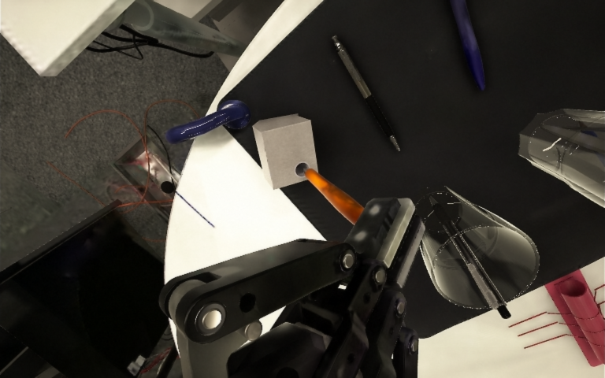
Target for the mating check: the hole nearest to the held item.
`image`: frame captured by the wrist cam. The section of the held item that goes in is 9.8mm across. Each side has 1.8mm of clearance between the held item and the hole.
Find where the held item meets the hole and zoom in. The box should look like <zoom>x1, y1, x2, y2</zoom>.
<zoom>260, 140, 360, 240</zoom>
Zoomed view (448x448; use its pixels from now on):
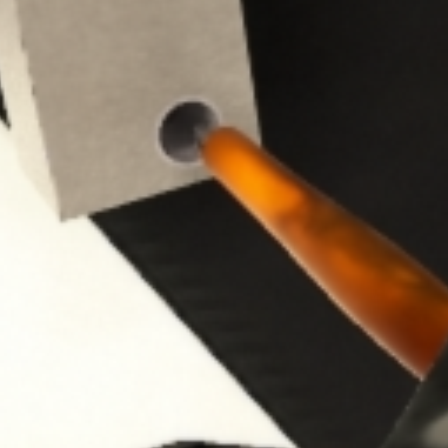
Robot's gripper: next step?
Tilt the held item's tail end 4 degrees right and 2 degrees down in the image, pivoting on its leading end. Shift the held item 0.16 cm down in the image. Then push it straight in.
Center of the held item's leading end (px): (199, 128)
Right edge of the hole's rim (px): (219, 128)
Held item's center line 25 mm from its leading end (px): (237, 161)
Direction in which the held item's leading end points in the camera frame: [-0.28, -0.31, 0.91]
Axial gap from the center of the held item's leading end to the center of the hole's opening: 0.30 cm
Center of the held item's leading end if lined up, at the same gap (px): (194, 136)
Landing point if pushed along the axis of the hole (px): (194, 124)
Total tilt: 5 degrees
